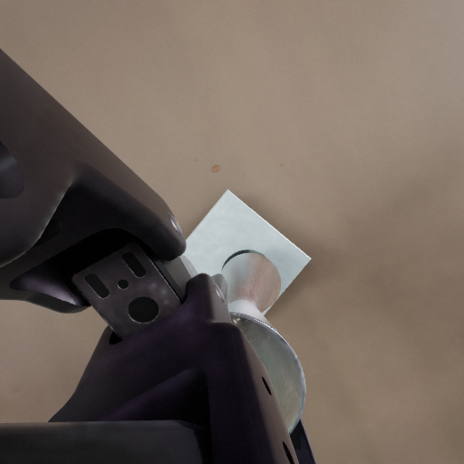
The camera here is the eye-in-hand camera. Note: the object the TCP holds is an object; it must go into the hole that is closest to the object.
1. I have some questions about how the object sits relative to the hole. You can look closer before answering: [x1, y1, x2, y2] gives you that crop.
[200, 220, 350, 370]
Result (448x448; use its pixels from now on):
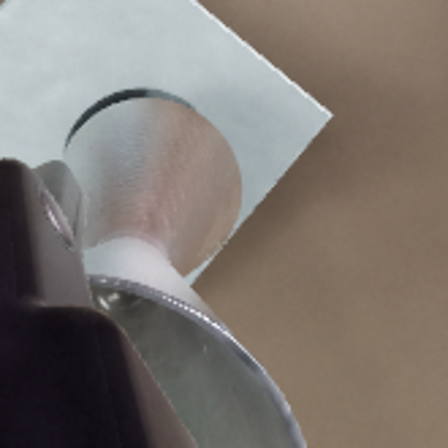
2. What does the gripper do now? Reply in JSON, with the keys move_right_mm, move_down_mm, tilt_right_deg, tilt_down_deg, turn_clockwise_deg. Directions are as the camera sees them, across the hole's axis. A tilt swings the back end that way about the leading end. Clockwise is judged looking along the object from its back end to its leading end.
{"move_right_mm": 0.2, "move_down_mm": 1.7, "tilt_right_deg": 7, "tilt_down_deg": -4, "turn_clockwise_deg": 0}
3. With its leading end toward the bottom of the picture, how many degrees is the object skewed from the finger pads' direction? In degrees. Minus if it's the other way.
-1.7
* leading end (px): x=149, y=188
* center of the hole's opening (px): x=141, y=168
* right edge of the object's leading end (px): x=242, y=191
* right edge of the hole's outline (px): x=222, y=168
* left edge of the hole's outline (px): x=61, y=168
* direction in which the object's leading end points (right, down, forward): [0.12, -0.10, 0.99]
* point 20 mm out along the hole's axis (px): x=146, y=183
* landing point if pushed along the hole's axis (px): x=141, y=162
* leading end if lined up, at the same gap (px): x=150, y=195
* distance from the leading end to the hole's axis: 1.8 mm
